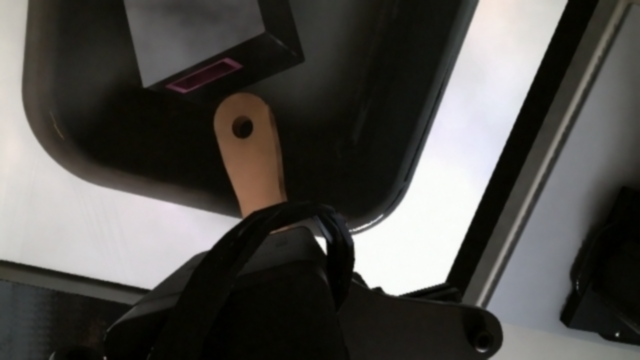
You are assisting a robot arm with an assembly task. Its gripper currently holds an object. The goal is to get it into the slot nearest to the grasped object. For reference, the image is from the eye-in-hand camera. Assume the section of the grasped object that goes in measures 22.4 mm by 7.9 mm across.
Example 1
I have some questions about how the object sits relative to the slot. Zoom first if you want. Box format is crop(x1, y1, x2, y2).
crop(80, 0, 340, 260)
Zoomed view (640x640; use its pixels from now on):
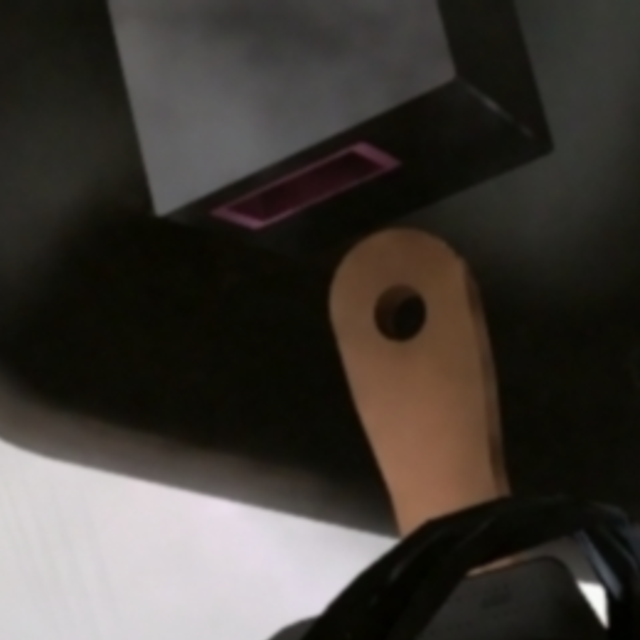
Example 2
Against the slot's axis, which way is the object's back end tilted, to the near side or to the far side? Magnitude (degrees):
near side, 1°
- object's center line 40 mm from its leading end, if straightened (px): [451, 481]
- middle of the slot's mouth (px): [305, 188]
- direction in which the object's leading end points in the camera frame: [-0.26, -0.96, 0.13]
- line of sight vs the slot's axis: 66°
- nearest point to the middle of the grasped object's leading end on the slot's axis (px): [319, 242]
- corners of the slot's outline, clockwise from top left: [224, 208], [352, 149], [386, 167], [263, 222]
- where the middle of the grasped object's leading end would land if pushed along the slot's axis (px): [375, 184]
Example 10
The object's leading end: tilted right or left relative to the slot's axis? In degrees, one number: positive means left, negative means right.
0
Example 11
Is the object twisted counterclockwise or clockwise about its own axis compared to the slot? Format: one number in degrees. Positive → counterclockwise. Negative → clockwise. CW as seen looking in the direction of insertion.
-10
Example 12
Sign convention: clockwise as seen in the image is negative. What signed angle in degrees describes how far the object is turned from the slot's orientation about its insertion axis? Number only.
-10
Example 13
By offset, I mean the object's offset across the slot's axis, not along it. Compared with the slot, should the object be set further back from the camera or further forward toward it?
Further forward
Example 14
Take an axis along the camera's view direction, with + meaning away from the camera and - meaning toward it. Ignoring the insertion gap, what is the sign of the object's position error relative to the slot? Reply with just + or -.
+
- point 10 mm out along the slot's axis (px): [320, 249]
